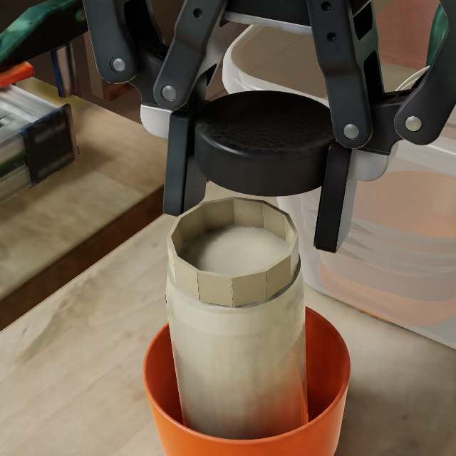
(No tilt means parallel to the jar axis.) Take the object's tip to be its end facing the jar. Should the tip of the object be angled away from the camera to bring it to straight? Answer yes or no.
yes
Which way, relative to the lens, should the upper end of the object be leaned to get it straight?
Toward the lens
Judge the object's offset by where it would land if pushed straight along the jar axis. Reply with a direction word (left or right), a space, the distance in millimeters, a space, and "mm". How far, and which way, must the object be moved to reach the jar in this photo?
left 12.3 mm
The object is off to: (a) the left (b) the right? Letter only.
b
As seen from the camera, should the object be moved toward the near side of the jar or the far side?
near
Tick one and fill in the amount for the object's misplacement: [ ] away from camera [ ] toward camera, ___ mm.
Away from camera, 23.7 mm
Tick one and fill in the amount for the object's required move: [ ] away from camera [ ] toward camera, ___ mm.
Toward camera, 23.7 mm
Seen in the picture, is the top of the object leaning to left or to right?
right
